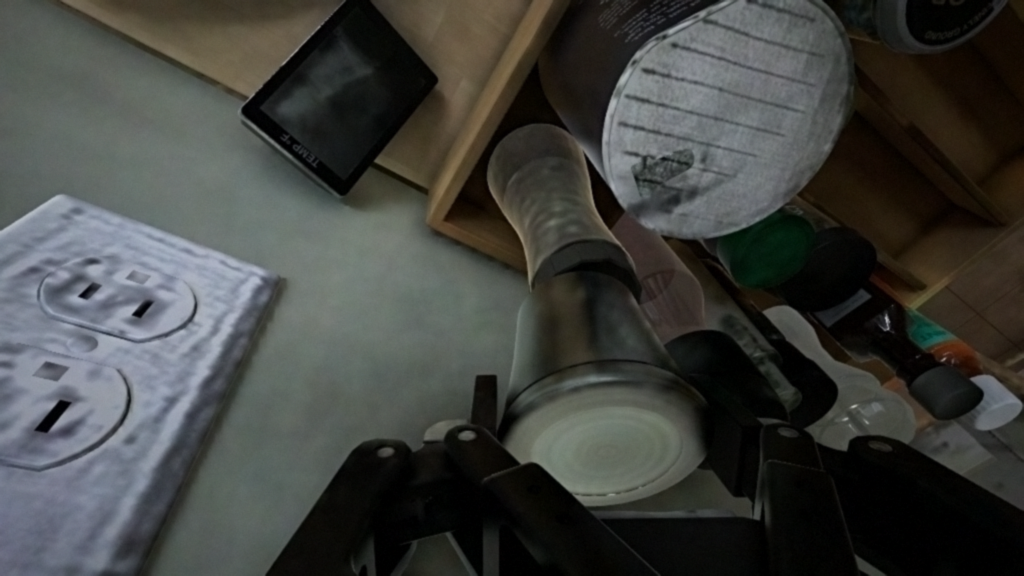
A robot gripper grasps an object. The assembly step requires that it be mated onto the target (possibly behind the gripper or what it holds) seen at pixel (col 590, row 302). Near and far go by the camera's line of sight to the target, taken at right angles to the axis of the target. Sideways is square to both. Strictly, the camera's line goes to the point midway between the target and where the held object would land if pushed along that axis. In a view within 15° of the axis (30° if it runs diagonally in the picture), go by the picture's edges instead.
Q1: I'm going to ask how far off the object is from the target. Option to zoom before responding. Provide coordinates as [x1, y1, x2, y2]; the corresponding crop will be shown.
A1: [440, 180, 740, 480]
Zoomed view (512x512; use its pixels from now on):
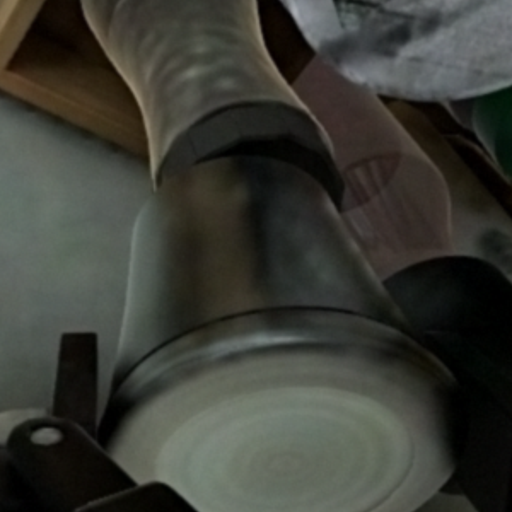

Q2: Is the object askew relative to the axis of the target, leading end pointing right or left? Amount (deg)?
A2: Right, 5 deg
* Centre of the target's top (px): [256, 209]
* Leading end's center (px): [233, 238]
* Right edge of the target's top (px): [343, 176]
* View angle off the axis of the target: 41 deg
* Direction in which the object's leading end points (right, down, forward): [-0.03, -0.60, 0.80]
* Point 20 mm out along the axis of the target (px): [279, 263]
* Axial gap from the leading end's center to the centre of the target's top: 8.4 mm
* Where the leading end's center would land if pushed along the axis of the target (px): [226, 216]
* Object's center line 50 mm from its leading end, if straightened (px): [295, 409]
